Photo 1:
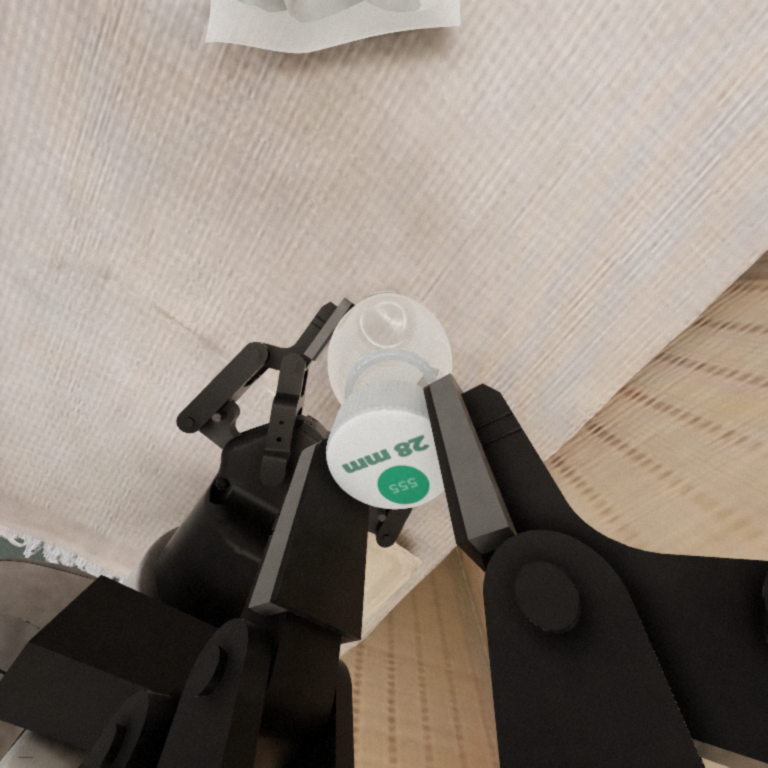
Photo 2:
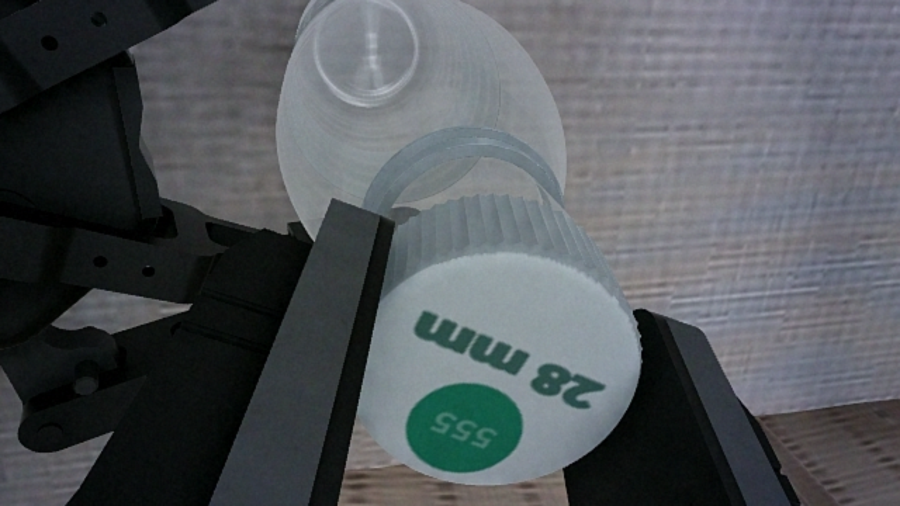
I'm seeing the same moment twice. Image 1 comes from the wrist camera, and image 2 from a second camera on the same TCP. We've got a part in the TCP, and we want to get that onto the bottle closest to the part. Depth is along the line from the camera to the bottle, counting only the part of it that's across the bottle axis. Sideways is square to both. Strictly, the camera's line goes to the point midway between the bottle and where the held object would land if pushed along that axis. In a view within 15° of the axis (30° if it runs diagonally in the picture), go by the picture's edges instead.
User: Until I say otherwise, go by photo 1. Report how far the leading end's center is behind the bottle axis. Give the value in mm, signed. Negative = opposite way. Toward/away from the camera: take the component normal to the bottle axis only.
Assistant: 2.3

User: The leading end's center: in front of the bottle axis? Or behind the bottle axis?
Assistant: Behind
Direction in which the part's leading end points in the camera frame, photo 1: [0.08, -0.44, 0.89]
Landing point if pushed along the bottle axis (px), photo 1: (392, 422)
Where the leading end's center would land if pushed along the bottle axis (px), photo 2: (475, 291)

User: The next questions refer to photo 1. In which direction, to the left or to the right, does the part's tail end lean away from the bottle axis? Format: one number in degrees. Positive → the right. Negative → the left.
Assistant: -4.7
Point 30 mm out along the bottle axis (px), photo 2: (583, 450)
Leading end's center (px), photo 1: (392, 430)

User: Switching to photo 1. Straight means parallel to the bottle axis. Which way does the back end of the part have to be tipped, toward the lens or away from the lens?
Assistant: Toward the lens

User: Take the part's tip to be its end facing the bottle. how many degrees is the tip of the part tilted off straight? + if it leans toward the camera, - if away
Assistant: +7.6°

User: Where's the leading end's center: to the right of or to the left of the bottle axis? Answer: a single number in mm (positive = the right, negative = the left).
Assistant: -0.4
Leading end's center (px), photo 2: (485, 312)
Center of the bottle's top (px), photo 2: (491, 283)
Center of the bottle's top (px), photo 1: (393, 415)
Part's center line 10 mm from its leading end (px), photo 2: (494, 363)
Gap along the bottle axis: 5.2 mm
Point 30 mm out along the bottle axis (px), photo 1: (397, 483)
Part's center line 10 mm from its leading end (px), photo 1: (390, 455)
